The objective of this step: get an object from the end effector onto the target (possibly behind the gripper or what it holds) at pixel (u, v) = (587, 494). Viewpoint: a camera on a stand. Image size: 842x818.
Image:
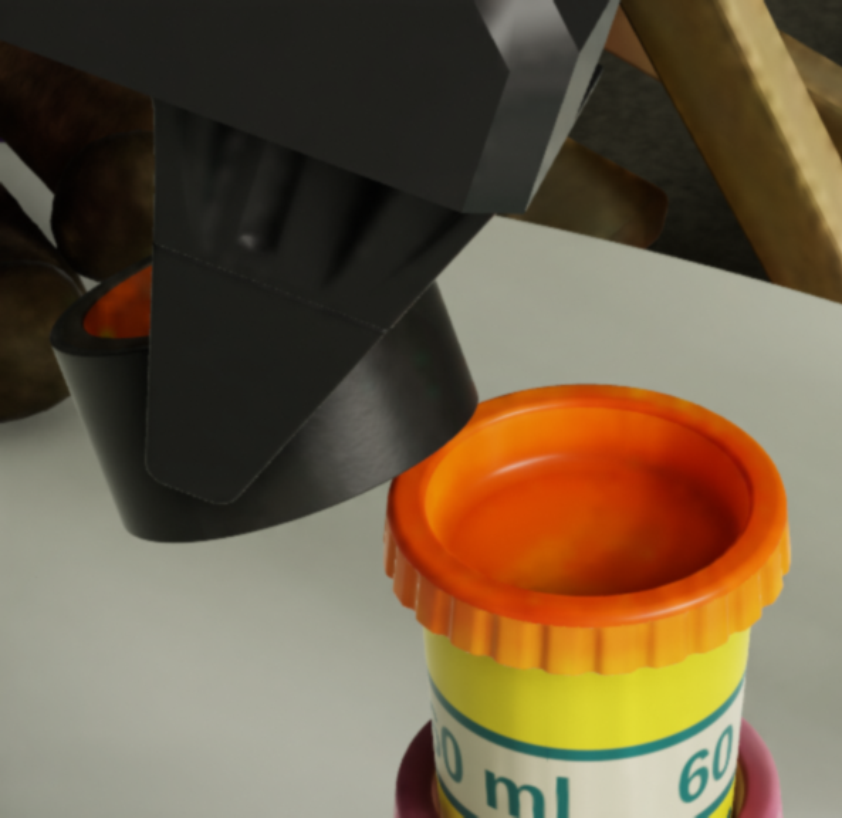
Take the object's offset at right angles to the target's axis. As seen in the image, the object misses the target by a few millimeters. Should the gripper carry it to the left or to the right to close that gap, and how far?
To the right, 35 mm
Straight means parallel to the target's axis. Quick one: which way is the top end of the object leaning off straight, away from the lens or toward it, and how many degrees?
Away from the lens, 18°
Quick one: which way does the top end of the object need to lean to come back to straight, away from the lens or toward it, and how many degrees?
Toward the lens, 18°
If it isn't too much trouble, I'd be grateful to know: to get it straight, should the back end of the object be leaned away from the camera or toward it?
Toward
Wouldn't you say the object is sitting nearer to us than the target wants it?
Yes
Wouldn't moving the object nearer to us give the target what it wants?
No
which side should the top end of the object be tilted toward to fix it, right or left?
right
